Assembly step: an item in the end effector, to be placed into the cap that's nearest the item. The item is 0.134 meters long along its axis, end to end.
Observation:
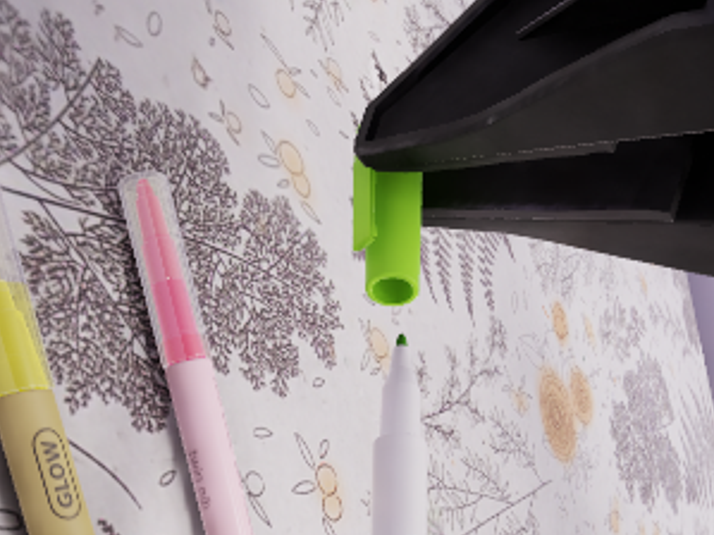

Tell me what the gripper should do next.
Move the item 2 mm left and 4 mm away from the camera. Then guide it straight in.
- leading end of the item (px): [401, 333]
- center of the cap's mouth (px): [392, 290]
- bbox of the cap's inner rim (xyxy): [371, 278, 412, 302]
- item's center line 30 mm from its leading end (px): [399, 475]
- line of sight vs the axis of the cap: 55°
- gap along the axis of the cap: 12 mm
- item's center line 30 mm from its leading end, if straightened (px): [399, 475]
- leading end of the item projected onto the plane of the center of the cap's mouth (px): [402, 279]
